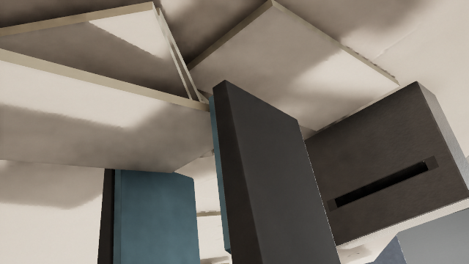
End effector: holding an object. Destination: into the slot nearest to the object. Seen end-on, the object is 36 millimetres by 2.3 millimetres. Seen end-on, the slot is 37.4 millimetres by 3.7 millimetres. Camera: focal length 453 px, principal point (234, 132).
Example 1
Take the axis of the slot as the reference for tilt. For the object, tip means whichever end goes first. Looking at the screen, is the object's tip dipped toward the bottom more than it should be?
No
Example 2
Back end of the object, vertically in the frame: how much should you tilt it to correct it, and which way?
2°, up
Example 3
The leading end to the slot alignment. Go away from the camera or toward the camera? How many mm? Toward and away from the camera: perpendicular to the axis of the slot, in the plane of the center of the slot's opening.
23.8 mm toward
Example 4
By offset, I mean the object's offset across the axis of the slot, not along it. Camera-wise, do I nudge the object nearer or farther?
nearer
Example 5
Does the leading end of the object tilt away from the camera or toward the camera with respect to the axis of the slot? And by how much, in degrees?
3° away
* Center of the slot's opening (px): (378, 185)
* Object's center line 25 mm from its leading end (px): (144, 136)
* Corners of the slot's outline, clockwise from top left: (334, 198), (424, 160), (428, 170), (337, 207)
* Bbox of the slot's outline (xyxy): [334, 160, 428, 207]
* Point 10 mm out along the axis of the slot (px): (366, 182)
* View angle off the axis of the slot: 24°
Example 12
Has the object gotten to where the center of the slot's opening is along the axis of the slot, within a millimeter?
No
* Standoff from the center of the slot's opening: 66.6 mm
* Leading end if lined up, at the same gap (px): (272, 162)
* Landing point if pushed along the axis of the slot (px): (323, 171)
